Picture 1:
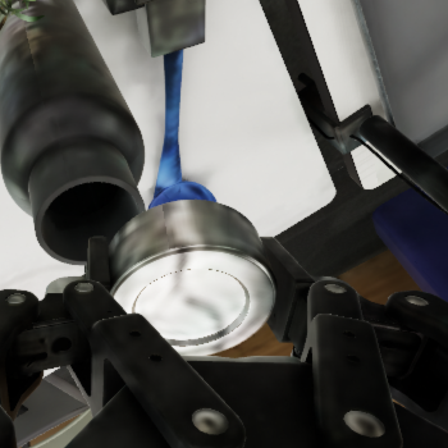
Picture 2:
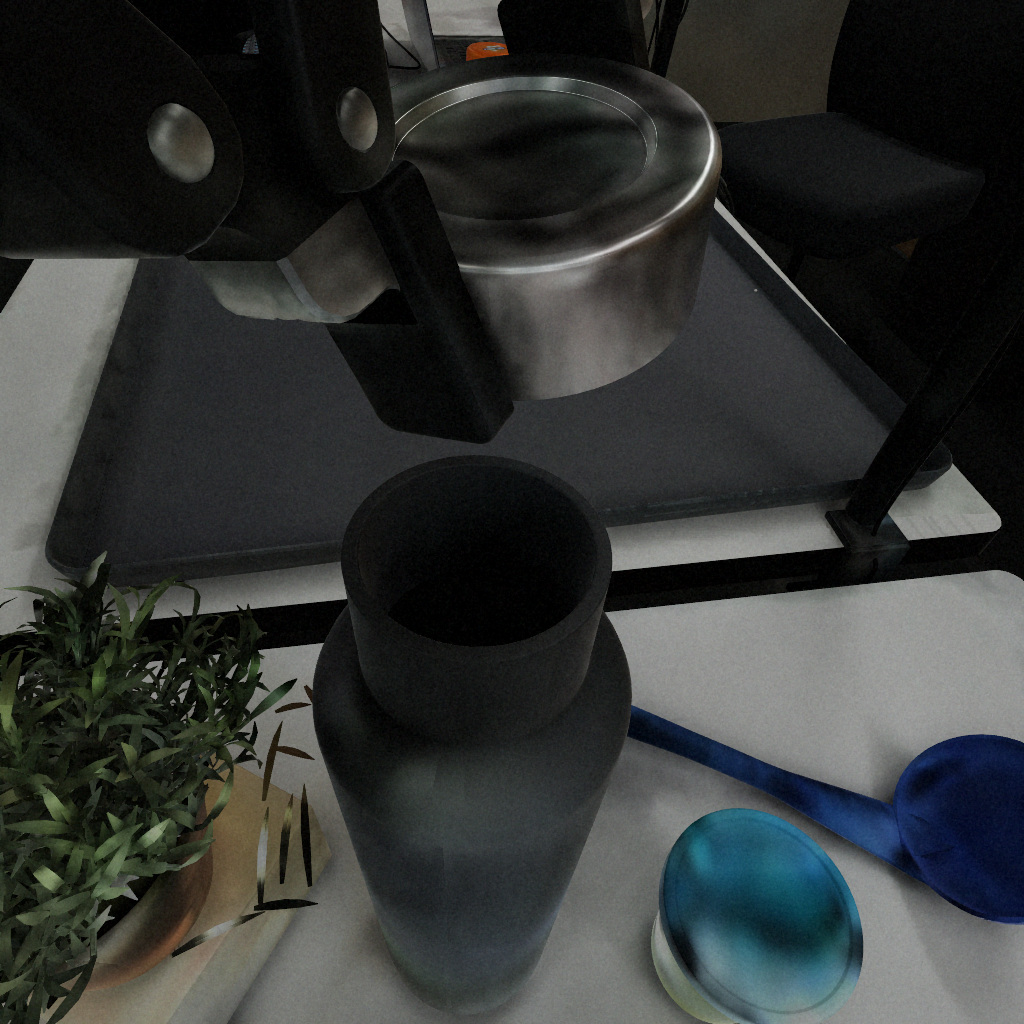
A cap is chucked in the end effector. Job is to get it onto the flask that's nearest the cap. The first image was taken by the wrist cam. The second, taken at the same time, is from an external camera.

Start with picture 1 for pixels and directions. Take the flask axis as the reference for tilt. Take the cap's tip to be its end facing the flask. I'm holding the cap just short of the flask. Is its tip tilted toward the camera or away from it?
Away from the camera.
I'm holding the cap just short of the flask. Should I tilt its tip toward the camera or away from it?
Toward the camera.
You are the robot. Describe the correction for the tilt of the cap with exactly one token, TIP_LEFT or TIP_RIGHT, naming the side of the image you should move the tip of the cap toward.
TIP_LEFT
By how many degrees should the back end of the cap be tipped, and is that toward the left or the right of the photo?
10°, toward the right.
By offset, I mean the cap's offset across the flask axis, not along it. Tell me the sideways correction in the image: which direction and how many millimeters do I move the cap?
Left, 28 mm
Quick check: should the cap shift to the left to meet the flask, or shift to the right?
It should shift to the left.
